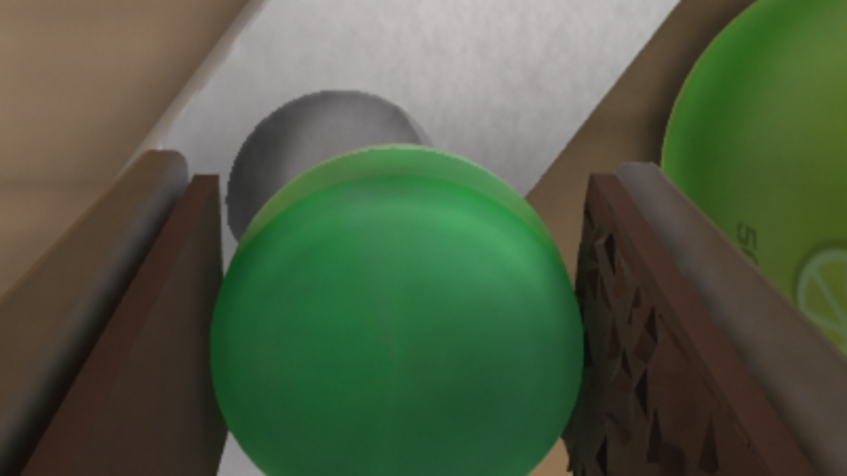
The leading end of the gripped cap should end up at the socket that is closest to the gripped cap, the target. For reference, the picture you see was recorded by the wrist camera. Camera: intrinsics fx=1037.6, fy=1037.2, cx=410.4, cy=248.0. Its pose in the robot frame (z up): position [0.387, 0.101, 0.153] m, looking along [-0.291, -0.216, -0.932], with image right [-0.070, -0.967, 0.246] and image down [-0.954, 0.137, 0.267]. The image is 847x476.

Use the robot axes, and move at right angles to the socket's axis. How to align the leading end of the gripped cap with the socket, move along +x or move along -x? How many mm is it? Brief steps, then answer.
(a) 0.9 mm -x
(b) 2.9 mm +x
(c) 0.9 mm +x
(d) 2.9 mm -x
Move right ≈ 3.9 mm, along [-0.07, -1.00, 0.00]
Move down in the image ≈ 2.6 mm, along [-1.00, 0.07, 0.00]
x: 3.9 × -0.07 + 2.6 × -1.0 = -2.9 mm
So: d
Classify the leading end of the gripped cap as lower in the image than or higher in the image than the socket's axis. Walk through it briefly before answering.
Leading end at (397, 301), socket at (339, 201)
Gap along the axis ≈ 50.7 mm
Pushed straight in, it lands at (310, 184)
Its miss has a component of 18.7 px up in the image
Scale that way ≈ 7.13 px/mm
Offset = 18.7 / 7.13 = 2.6 mm
So: higher
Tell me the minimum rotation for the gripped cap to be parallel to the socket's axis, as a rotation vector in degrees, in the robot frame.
[14, -1, 0]
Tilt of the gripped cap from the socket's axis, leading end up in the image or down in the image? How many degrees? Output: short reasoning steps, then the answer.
Leading end at (397, 301)
10 mm back along its center line: (397, 342)
If it were straight, that would be at (426, 340)
The difference has a component of 0.8 px down in the image
At about 11.5 px/mm, that's 0.8 / 11.5 = 0.1 mm
Its back end leans asin(0.1 / 10) = 1° that way, so its leading end points up in the image
So: 1 degree up
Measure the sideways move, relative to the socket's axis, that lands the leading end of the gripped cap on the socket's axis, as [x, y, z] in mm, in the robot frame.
[-2.9, -3.7, 0.0]
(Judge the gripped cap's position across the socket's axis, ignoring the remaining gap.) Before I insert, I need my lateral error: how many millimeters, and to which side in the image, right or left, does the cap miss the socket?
3.9 mm, left
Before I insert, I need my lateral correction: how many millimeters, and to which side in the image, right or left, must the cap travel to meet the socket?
3.9 mm, right
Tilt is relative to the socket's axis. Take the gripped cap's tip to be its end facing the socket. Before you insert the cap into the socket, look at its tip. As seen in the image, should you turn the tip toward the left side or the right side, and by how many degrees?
The left side, 14 degrees
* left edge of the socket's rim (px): (226, 208)
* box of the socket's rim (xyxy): [226, 89, 446, 306]
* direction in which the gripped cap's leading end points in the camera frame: [-0.01, -0.28, 0.96]
